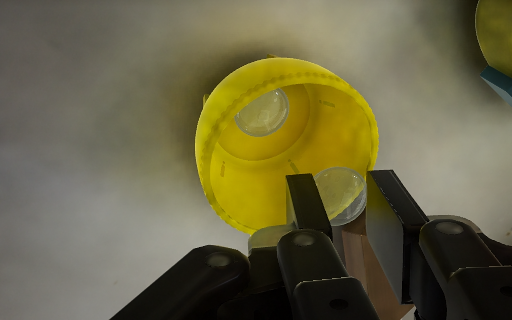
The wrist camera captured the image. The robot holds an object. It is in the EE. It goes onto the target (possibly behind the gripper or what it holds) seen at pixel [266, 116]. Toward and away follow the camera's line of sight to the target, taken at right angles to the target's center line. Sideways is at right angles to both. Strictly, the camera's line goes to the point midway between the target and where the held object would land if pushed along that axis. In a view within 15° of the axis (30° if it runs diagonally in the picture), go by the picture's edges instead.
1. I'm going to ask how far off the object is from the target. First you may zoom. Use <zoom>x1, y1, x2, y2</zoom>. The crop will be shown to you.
<zoom>210, 80, 380, 250</zoom>
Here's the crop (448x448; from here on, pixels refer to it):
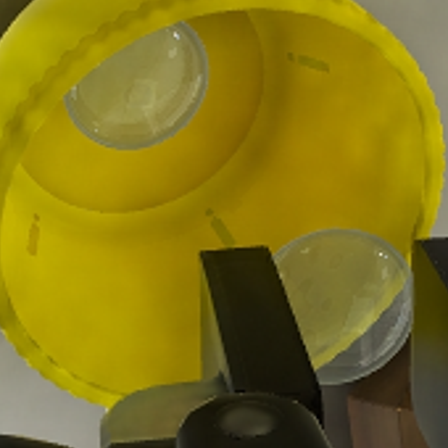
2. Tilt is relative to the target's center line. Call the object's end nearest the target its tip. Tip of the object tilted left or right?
Right
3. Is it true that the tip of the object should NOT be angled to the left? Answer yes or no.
no
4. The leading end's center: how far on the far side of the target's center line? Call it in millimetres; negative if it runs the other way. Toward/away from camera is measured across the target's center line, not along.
10.0
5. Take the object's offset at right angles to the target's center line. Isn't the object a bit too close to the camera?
No
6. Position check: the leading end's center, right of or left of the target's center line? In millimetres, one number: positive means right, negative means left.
3.8
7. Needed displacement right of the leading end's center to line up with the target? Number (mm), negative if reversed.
-3.8
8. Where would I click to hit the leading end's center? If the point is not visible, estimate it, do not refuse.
(327, 293)
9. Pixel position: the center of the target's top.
(147, 96)
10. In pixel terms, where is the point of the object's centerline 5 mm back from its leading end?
(336, 321)
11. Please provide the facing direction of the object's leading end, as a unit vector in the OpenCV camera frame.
[-0.08, -0.56, 0.82]
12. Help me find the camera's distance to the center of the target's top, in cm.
20.2 cm
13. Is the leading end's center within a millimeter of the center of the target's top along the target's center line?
no
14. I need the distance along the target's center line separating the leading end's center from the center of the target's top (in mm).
39.7
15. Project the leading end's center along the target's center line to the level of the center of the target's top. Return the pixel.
(208, 131)
